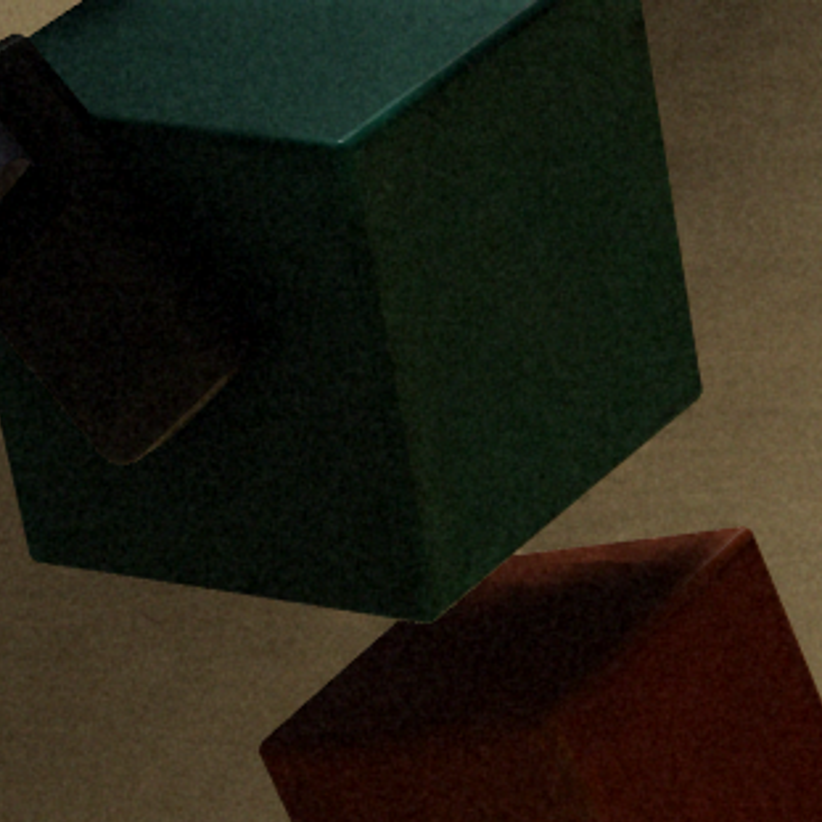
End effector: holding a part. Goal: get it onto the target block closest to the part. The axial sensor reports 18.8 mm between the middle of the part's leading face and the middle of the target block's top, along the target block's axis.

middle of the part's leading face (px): (370, 481)
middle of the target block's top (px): (502, 633)
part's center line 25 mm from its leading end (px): (325, 254)
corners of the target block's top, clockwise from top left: (247, 747), (462, 555), (756, 519), (545, 717)
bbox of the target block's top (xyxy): [247, 519, 756, 747]
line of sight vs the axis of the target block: 71 deg
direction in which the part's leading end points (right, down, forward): [0.15, 0.86, 0.49]
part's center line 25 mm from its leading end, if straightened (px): (272, 259)
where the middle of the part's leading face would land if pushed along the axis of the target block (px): (442, 644)
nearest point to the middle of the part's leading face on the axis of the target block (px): (430, 468)
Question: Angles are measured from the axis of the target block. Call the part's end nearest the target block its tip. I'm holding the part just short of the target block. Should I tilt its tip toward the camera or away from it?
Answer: Toward the camera.
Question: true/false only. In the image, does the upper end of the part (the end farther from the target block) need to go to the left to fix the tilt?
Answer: true
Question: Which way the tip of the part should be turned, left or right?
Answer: It should be turned to the right.
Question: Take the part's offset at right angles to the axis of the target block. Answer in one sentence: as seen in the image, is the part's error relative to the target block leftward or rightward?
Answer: Its error is leftward.
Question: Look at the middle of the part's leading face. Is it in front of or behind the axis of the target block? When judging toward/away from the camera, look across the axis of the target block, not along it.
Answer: behind
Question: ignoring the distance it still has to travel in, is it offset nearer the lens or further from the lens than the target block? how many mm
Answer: further from the lens, 4.1 mm
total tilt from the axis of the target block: 14 deg
